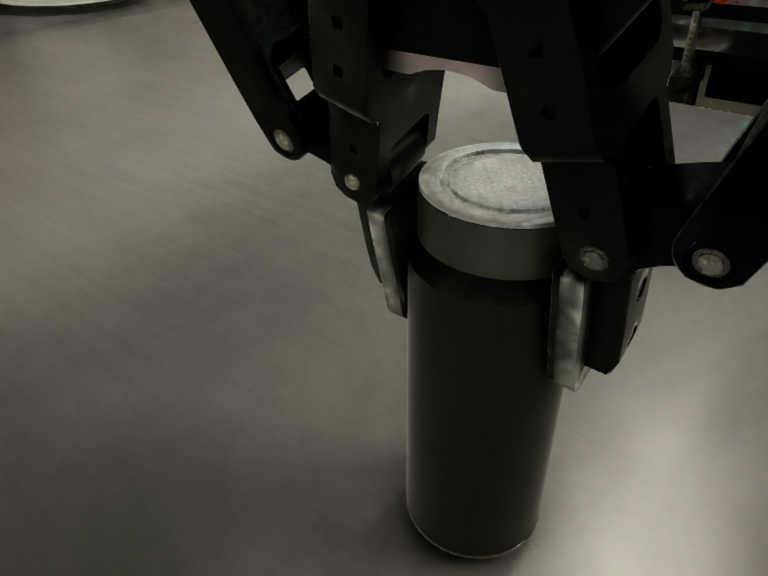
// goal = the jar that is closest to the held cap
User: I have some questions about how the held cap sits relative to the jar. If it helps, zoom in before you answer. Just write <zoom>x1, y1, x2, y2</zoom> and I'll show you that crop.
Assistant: <zoom>310, 120, 650, 460</zoom>
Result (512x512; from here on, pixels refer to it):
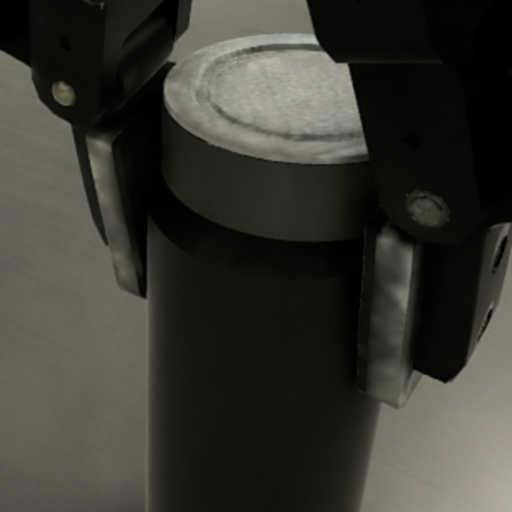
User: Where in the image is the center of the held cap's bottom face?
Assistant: [296, 165]
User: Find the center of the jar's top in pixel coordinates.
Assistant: [280, 200]
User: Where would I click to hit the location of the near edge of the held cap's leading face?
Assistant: [289, 240]
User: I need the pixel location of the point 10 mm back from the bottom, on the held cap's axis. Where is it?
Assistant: [302, 105]
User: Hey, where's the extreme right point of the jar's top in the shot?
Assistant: [419, 213]
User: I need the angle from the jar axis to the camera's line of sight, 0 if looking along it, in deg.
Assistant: 59
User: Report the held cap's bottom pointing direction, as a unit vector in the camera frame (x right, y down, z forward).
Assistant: [0.02, 0.82, 0.57]
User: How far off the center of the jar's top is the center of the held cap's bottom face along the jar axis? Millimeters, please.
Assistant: 4.5 mm
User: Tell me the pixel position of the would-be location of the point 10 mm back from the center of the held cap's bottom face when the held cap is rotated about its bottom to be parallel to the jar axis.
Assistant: [302, 105]
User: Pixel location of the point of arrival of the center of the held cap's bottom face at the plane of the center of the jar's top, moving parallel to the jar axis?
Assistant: [293, 191]
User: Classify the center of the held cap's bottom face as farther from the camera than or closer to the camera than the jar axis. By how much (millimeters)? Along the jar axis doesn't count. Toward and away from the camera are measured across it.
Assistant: 3.0 mm farther
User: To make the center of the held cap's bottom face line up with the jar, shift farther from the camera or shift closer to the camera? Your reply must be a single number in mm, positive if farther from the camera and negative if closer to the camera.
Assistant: -3.0
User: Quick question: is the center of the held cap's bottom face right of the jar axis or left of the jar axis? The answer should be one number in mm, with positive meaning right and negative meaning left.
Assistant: 1.8
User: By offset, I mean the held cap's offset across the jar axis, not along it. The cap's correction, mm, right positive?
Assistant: -1.8 mm
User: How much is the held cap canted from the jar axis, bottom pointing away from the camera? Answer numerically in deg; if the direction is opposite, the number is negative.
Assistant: 1
